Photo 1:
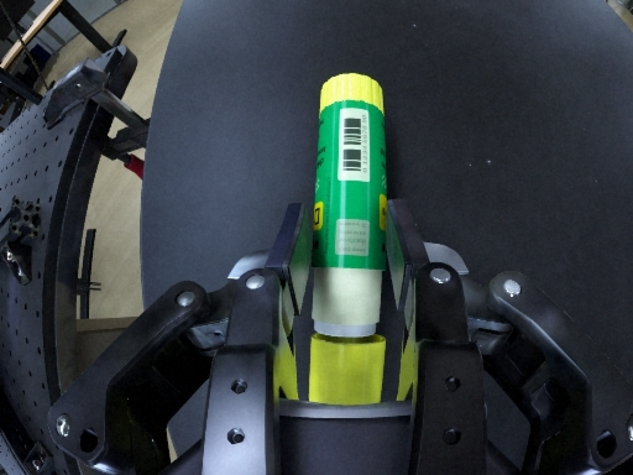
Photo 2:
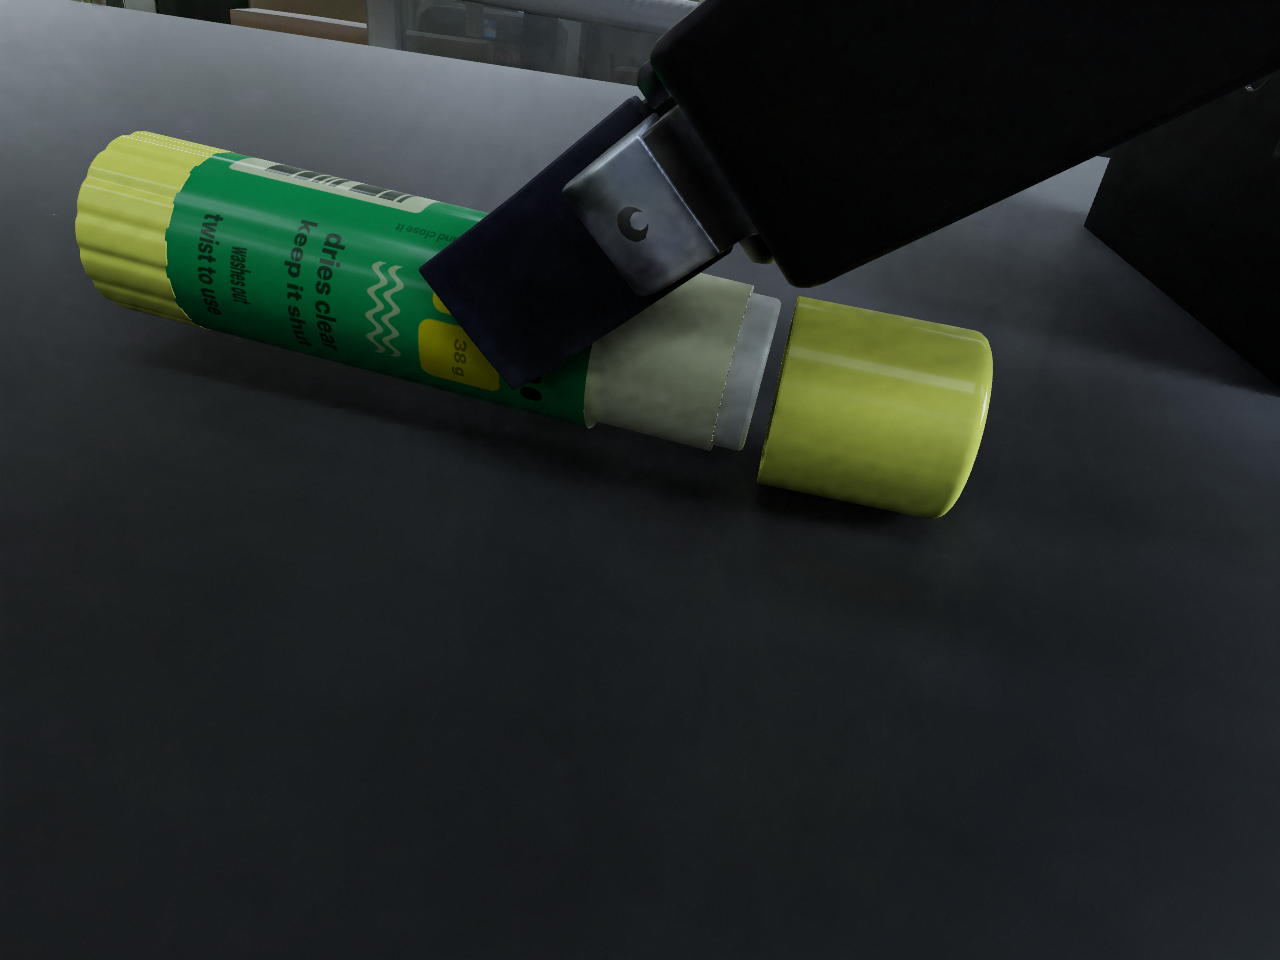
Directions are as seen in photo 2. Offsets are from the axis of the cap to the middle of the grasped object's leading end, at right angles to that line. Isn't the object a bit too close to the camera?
Yes

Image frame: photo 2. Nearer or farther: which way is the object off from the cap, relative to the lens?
Nearer

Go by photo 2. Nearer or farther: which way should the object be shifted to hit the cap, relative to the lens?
Farther

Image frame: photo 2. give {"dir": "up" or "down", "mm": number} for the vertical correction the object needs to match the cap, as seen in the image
{"dir": "down", "mm": 1.7}

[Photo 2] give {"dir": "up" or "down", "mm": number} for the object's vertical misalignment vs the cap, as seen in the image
{"dir": "up", "mm": 1.7}

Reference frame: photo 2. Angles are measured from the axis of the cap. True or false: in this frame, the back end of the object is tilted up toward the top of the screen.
True

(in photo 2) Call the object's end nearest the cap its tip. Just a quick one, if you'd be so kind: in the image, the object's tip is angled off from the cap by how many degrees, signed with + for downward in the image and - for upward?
+3°
